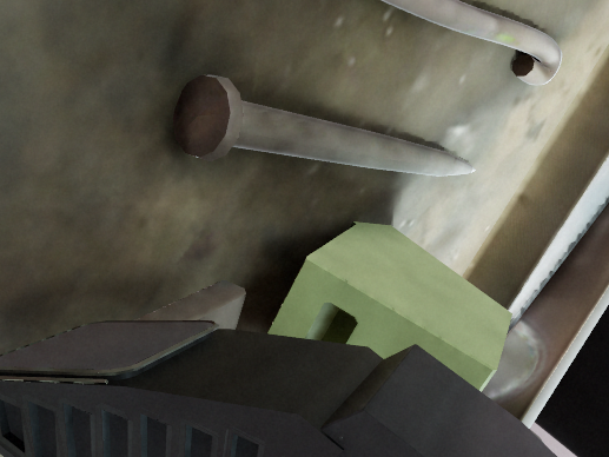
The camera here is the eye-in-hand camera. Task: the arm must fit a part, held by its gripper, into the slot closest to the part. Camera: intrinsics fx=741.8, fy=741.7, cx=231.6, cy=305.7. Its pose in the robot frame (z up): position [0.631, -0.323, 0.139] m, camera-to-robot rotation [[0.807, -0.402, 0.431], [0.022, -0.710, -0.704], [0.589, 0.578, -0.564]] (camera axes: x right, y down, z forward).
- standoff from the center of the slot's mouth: 11.2 mm
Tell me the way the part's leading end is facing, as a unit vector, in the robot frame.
[0.80, -0.45, -0.39]
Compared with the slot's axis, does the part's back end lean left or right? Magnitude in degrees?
0°
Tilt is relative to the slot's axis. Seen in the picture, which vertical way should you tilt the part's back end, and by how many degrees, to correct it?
Down, 2°
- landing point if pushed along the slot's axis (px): [242, 312]
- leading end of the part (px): [223, 326]
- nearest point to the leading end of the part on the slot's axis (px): [303, 368]
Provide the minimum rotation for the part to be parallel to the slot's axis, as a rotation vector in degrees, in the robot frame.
[1, 0, 2]
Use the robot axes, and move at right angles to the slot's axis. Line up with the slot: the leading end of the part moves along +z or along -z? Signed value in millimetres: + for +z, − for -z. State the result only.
+19.0
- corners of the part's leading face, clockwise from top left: [222, 277], [250, 289], [223, 373], [197, 361]
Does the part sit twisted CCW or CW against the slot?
It sits twisted 9° CCW.
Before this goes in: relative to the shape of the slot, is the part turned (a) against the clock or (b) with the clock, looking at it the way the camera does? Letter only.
a
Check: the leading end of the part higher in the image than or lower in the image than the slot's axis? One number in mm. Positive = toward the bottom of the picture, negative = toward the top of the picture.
-7.2
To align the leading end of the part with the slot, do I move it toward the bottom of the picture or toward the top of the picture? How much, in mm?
down, 7.2 mm
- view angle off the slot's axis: 26°
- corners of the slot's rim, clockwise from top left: [325, 299], [359, 320], [311, 402], [280, 381]
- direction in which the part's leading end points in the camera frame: [0.40, -0.23, 0.89]
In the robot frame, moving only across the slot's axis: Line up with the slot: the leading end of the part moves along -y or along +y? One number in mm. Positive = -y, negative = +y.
+2.3
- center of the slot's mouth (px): [318, 352]
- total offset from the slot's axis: 20.9 mm
